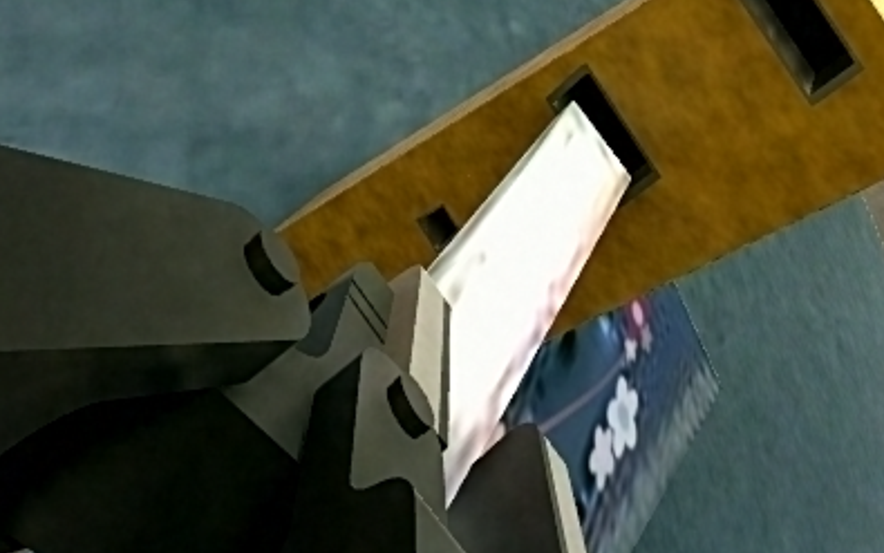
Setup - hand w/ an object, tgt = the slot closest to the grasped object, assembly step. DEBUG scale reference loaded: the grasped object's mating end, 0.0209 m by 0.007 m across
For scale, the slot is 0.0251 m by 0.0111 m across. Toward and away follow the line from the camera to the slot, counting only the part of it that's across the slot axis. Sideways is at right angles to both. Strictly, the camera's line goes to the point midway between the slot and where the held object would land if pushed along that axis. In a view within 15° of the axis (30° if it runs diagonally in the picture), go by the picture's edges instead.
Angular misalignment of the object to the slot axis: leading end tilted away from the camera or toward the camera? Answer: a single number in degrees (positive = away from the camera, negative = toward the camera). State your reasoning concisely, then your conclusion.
If it were straight, the object would be seen about 35° from end-on
It's seen about 42° from end-on
Its rear end leans 42 - 35 = 7° away from the camera, so its leading end points toward the camera
Answer: -7
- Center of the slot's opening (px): (602, 136)
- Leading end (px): (591, 146)
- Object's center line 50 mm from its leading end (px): (456, 346)
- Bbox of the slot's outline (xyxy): [553, 73, 651, 198]
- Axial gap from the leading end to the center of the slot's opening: 5.1 mm
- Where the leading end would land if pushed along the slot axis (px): (600, 134)
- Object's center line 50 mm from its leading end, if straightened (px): (464, 311)
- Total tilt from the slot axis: 8°
